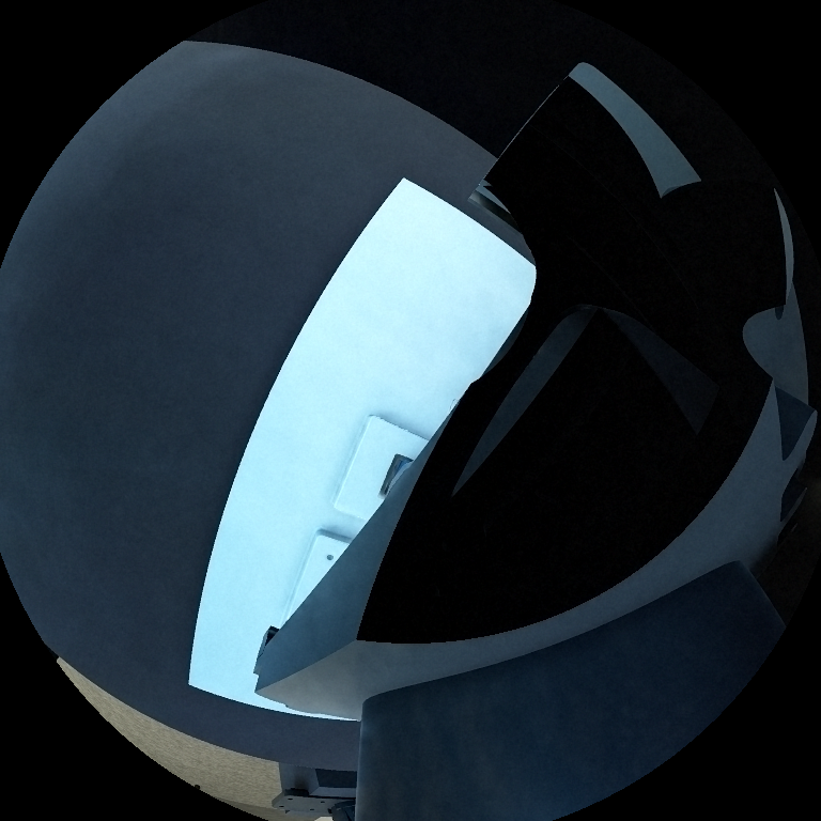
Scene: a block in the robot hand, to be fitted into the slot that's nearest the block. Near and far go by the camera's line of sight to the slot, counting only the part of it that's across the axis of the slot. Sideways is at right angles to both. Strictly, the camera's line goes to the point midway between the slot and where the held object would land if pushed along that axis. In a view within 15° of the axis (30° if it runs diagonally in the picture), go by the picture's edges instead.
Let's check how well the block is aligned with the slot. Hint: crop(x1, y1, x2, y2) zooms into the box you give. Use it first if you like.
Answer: crop(330, 410, 440, 520)
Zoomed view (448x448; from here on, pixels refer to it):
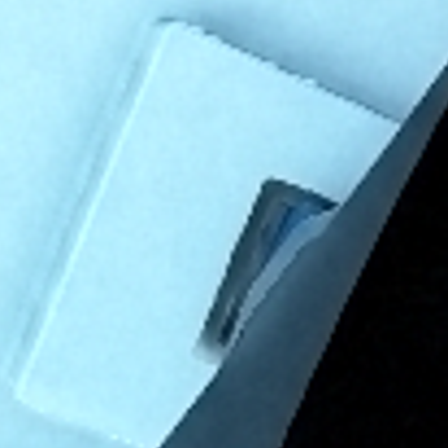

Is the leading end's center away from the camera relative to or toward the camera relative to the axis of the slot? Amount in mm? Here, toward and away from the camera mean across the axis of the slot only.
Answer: away, 0.5 mm

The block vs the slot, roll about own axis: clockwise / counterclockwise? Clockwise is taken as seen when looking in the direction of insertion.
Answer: clockwise

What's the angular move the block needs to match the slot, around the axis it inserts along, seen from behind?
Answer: 3.1 degrees counterclockwise

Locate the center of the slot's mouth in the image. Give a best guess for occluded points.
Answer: (271, 281)

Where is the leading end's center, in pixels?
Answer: (278, 285)

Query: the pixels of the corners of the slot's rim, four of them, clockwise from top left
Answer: (275, 198), (327, 220), (268, 363), (215, 343)

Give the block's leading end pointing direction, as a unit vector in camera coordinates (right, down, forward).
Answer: [-0.27, 0.05, 0.96]

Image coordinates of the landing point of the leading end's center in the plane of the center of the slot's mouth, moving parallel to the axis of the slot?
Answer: (275, 283)
